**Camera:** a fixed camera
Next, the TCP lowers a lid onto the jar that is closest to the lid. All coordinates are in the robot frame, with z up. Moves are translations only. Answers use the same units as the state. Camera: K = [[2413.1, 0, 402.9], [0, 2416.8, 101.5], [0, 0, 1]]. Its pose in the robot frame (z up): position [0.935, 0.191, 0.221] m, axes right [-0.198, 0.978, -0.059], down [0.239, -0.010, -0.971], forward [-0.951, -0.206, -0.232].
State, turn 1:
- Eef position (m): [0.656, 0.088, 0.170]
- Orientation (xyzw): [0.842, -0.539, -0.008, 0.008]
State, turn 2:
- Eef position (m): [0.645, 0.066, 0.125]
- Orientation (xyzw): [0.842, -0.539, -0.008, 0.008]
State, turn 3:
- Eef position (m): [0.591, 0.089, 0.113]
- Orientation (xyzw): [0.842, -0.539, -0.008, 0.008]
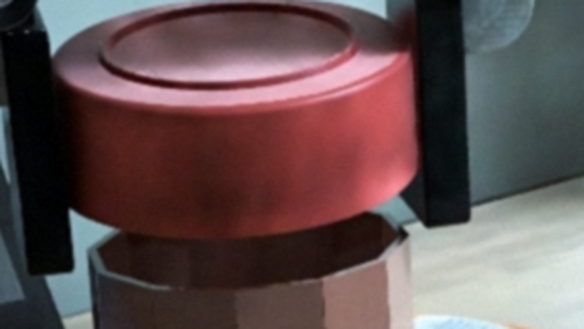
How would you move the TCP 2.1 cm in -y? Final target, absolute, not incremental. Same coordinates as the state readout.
[0.591, 0.068, 0.113]
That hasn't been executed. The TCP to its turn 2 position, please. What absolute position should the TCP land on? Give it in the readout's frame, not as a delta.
[0.645, 0.066, 0.125]
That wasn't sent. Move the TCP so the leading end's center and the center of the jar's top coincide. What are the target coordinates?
[0.591, 0.090, 0.101]
